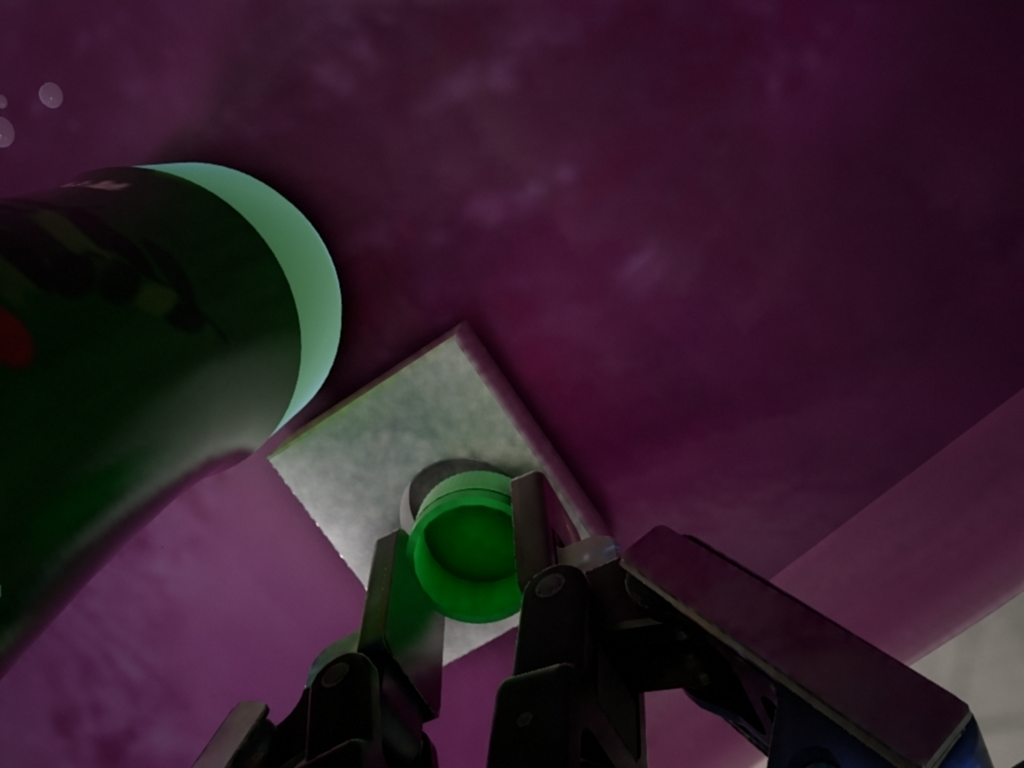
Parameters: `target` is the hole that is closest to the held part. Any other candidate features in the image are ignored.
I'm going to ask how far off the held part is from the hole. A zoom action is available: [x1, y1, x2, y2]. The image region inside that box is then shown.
[370, 390, 630, 650]
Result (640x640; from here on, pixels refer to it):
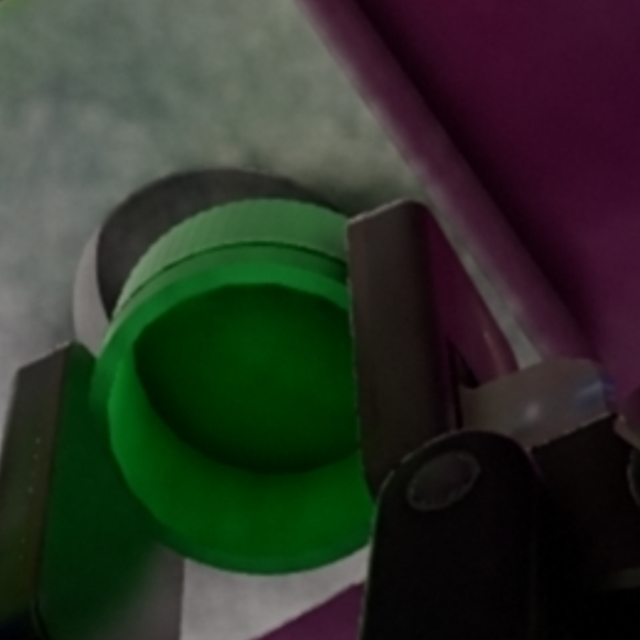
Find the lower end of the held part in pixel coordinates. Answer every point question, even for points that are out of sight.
(274, 337)
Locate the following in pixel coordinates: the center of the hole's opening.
(231, 316)
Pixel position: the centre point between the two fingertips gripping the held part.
(266, 357)
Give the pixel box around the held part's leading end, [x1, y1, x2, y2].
[120, 193, 430, 476]
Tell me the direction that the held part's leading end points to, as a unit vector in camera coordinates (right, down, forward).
[0.05, -0.29, 0.96]
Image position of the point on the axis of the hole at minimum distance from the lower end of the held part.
(226, 329)
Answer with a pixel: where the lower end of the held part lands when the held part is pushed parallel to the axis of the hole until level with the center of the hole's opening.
(279, 324)
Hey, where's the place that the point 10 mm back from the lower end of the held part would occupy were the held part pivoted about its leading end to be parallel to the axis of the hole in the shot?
(259, 386)
